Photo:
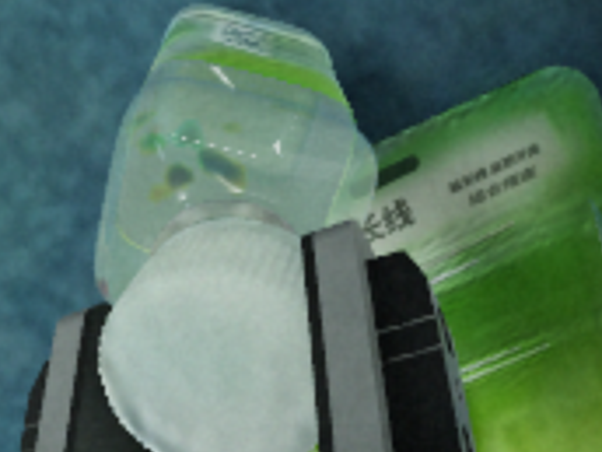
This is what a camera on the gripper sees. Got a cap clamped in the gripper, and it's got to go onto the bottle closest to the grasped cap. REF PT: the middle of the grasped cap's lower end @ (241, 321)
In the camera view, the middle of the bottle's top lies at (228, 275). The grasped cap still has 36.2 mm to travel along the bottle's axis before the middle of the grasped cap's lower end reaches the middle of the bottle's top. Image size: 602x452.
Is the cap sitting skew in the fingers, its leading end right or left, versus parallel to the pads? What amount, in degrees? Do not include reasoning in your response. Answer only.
0°
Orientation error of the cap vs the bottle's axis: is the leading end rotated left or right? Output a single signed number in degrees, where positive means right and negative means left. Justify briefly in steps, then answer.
Leading end at (241, 321)
10 mm back along its center line: (226, 355)
If it were straight, that would be at (240, 362)
The difference has a component of 14.3 px left
At about 7.43 px/mm, that's 14.3 / 7.43 = 1.9 mm
Its rear end leans asin(1.9 / 10) = 11° that way, so its leading end points right
Answer: 11
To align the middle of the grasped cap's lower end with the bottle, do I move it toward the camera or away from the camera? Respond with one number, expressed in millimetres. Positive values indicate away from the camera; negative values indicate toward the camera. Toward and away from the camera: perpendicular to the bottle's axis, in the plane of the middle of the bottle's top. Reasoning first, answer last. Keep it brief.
Leading end at (241, 321), bottle at (228, 275)
Gap along the axis ≈ 36.2 mm
Pushed straight on, it lands at (242, 214)
Its miss has a component of 61.4 px toward the camera
Scale that way ≈ 4.58 px/mm
Offset = 61.4 / 4.58 = 13.4 mm
Answer: 13.4
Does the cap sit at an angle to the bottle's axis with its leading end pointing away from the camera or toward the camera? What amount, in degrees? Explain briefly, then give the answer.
Leading end at (241, 321)
10 mm back along its center line: (226, 355)
If it were straight, that would be at (240, 362)
The difference has a component of 5.4 px toward the camera
At about 5.96 px/mm, that's 5.4 / 5.96 = 0.9 mm
Its rear end leans asin(0.9 / 10) = 5° that way, so its leading end points away from the camera
Answer: Away, 5°
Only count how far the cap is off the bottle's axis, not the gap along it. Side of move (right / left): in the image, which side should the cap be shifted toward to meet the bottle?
Left
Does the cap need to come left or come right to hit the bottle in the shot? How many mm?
Left, 2.4 mm
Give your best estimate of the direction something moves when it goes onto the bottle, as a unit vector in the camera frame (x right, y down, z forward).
[0.04, -0.59, 0.81]
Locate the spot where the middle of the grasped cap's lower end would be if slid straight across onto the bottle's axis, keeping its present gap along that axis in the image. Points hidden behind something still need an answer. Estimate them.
(223, 391)
